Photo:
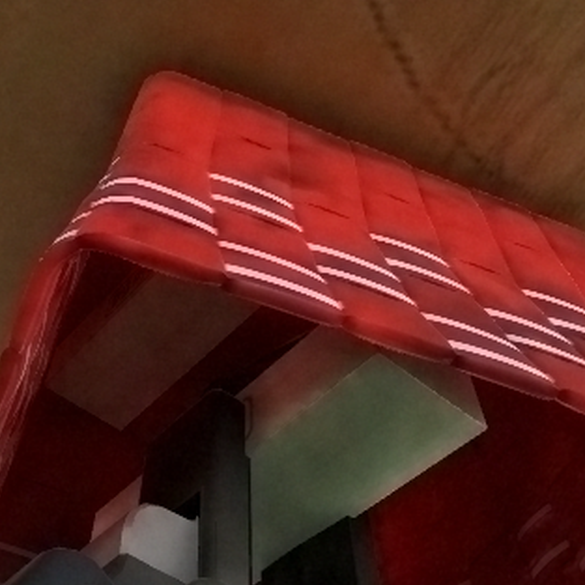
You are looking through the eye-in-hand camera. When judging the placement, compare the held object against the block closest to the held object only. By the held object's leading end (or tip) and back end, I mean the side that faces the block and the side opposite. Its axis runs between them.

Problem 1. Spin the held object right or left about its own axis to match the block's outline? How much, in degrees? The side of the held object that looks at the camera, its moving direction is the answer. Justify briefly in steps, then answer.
Across its leading end, its midline runs from (214, 412) to (312, 471)
Matched to the block, that would run from (214, 411) to (311, 471)
So it's rolled about 1° left
=> Right, 1°
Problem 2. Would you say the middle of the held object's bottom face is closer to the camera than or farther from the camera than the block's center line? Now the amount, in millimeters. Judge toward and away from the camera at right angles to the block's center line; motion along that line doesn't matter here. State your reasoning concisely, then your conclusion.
Leading end at (264, 442), block at (168, 328)
Gap along the axis ≈ 47.9 mm
Pushed straight on, it lands at (261, 286)
Its miss has a component of 47.6 px closer to the camera
Scale that way ≈ 3.27 px/mm
Offset = 47.6 / 3.27 = 14.6 mm
=> Closer, 14.6 mm
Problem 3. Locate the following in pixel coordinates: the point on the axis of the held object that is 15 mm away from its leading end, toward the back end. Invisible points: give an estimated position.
(266, 511)
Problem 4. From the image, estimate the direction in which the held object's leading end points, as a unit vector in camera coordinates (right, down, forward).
[0.03, -0.55, 0.84]
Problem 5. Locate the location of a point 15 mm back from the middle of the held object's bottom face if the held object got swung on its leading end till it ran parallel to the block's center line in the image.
(265, 510)
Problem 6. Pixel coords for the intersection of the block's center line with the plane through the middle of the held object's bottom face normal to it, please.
(146, 487)
